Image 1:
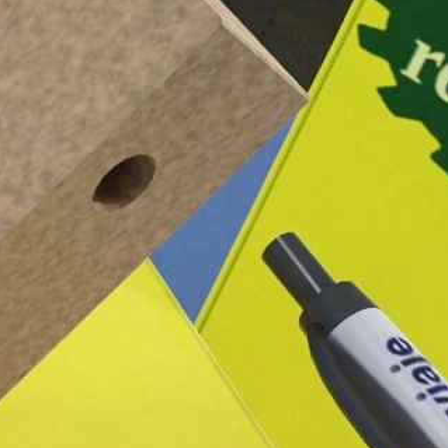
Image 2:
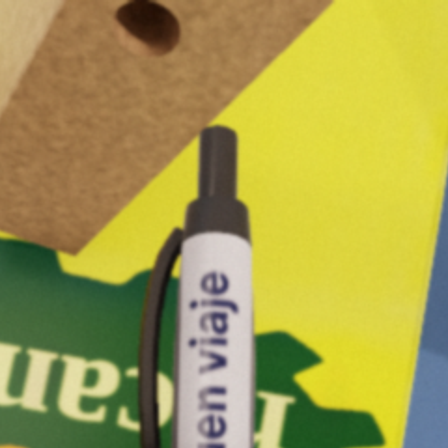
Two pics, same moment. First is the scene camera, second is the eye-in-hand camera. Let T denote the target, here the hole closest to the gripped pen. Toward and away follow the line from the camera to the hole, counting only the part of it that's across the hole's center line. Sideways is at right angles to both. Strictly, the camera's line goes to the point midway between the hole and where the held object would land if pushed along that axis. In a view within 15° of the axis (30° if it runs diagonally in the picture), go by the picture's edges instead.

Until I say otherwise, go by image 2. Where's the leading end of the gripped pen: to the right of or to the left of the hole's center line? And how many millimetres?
10 mm right
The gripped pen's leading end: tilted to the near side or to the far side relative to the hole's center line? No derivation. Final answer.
Near side
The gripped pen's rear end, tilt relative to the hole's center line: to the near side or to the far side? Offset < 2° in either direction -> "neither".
Far side
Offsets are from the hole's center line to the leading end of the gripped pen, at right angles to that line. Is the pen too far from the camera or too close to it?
Too close to the camera, by 4 mm.
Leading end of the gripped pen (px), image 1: [278, 247]
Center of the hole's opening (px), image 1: [124, 183]
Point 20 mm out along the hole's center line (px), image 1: [219, 292]
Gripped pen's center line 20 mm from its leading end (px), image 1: [375, 364]
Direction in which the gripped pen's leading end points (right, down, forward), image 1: [-0.55, -0.68, 0.49]
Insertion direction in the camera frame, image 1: [-0.56, -0.64, 0.53]
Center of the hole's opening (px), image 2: [146, 29]
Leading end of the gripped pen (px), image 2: [218, 137]
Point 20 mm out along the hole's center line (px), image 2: [141, 166]
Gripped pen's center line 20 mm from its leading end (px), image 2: [215, 287]
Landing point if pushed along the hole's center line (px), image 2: [221, 14]
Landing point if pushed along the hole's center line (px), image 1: [195, 153]
